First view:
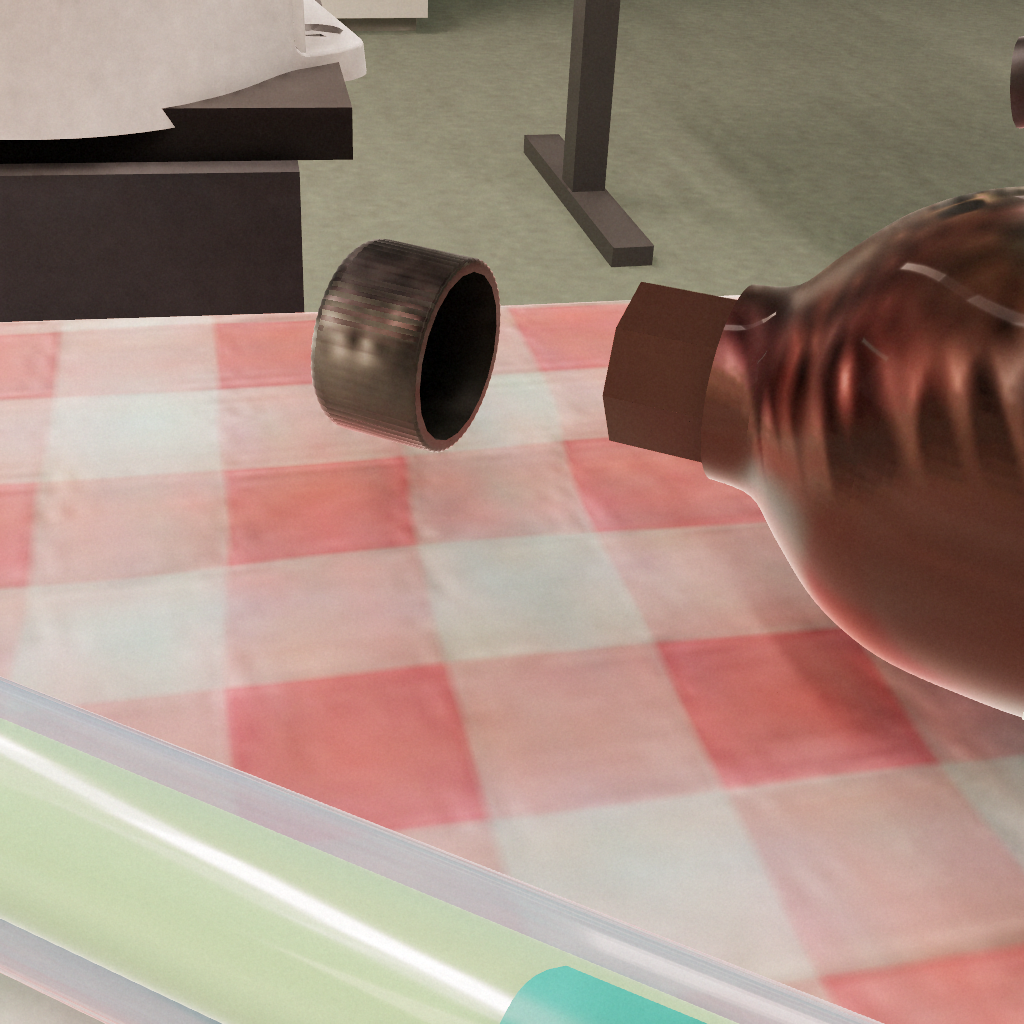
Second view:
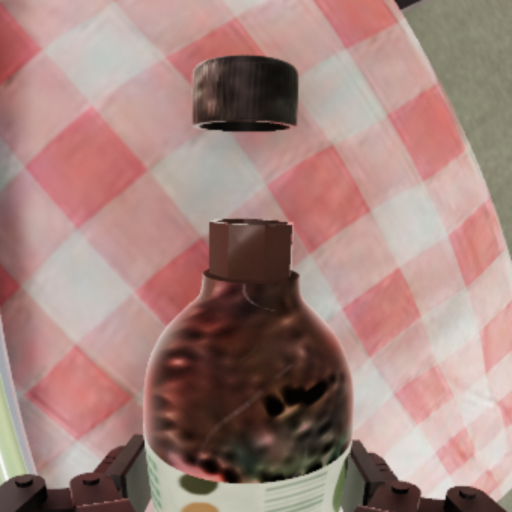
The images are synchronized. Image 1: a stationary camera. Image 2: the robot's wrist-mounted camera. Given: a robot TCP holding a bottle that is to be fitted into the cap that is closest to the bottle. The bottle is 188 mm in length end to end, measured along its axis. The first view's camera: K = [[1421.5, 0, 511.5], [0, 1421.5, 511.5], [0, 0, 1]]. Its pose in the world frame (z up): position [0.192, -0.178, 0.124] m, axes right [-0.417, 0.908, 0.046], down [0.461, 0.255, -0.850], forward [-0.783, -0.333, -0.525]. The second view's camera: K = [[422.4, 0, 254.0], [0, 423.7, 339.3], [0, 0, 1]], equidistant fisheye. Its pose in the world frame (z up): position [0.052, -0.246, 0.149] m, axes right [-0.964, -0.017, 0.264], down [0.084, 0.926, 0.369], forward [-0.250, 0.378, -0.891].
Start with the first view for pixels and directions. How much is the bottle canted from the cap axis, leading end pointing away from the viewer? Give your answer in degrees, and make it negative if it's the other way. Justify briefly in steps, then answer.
Leading end at (635, 361)
30 mm back along its center line: (850, 407)
If it were straight, that would be at (850, 411)
The difference has a component of 1.0 px toward the viewer
At about 1.04 px/mm, that's 1.0 / 1.04 = 1.0 mm
Its tail end leans asin(1.0 / 30) = 2° that way, so its leading end points away from the viewer
Answer: +2
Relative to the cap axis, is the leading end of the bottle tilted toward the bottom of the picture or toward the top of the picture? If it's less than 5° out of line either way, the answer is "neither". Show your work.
Leading end at (635, 361)
30 mm back along its center line: (850, 407)
If it were straight, that would be at (850, 411)
The difference has a component of 4.7 px toward the top of the picture
At about 7.75 px/mm, that's 4.7 / 7.75 = 0.6 mm
Its tail end leans asin(0.6 / 30) = 1° that way, so its leading end points toward the bottom of the picture
Answer: neither
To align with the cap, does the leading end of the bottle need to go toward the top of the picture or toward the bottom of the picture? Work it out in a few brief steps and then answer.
Leading end at (635, 361), cap at (459, 357)
Gap along the axis ≈ 26.1 mm
Pushed straight in, it lands at (464, 322)
Its miss has a component of 35.1 px toward the top of the picture
Scale that way ≈ 6.98 px/mm
Offset = 35.1 / 6.98 = 5.0 mm
Answer: Down
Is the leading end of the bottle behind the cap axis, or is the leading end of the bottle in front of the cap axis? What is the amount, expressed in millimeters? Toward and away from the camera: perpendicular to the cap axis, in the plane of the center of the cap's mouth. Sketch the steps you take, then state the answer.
The first view: leading end at (635, 361), cap at (459, 357)
The second view: leading end at (252, 221), cap at (244, 126)
Let g be the gap along the axis, d the offset away from the first view's camera, and s the offset downward in the first view
s ≈ -5.0 mm
In the first view it looks 23.6 mm out along the axis: 0.92 g + 0.39 d + 0.01 s = 23.6
In the second view it looks 2.5 mm across the axis (right is positive): 0.75 d - 0.66 s = 2.5
Solving: g = 26.2 mm, d = -1.1 mm
Answer: 1.1 mm in front
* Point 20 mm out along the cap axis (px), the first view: (587, 388)
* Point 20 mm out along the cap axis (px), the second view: (243, 198)
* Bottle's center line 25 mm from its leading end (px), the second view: (250, 310)
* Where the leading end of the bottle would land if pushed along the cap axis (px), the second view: (254, 124)
